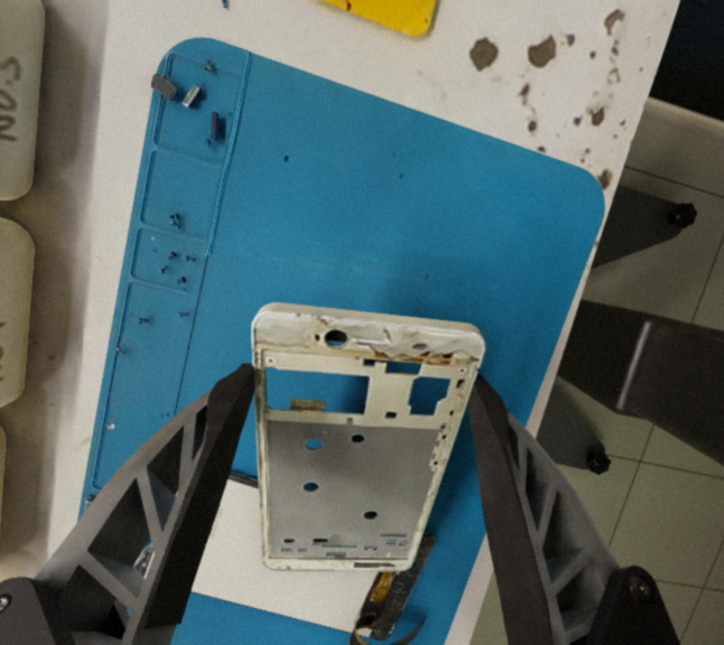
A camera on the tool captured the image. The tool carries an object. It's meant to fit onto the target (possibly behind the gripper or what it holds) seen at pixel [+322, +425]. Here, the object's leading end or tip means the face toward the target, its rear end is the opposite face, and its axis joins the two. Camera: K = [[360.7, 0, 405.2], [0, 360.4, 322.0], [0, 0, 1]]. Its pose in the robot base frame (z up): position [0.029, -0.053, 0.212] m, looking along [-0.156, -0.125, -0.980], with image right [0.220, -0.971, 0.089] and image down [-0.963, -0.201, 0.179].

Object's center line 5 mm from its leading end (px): [353, 475]
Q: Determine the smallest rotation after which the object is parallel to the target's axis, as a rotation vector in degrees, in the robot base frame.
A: [-4, 19, 0]
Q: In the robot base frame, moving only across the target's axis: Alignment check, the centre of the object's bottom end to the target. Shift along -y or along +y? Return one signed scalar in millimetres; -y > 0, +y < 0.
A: -17.3
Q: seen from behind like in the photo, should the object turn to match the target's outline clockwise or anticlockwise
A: clockwise
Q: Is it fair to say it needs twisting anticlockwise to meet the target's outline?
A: No
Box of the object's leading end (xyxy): [255, 298, 486, 560]
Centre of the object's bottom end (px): [354, 465]
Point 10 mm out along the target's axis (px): [319, 435]
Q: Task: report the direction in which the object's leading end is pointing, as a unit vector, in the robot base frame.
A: [0.33, 0.07, -0.94]
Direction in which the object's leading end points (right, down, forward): [-0.08, -0.50, 0.86]
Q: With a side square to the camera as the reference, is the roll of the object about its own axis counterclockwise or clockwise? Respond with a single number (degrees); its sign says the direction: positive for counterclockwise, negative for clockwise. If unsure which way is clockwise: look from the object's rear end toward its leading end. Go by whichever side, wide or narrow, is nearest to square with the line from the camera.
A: -4
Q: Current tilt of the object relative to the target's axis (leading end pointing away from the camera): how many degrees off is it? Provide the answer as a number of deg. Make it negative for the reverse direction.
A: -20
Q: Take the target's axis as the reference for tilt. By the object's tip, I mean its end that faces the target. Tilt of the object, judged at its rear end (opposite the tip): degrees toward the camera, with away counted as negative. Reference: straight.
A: -20°
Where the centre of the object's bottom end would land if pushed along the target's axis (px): [357, 432]
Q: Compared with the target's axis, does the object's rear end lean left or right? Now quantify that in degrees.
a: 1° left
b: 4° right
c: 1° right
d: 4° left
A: b
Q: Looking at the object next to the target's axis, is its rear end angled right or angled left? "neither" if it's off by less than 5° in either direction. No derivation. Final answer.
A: neither
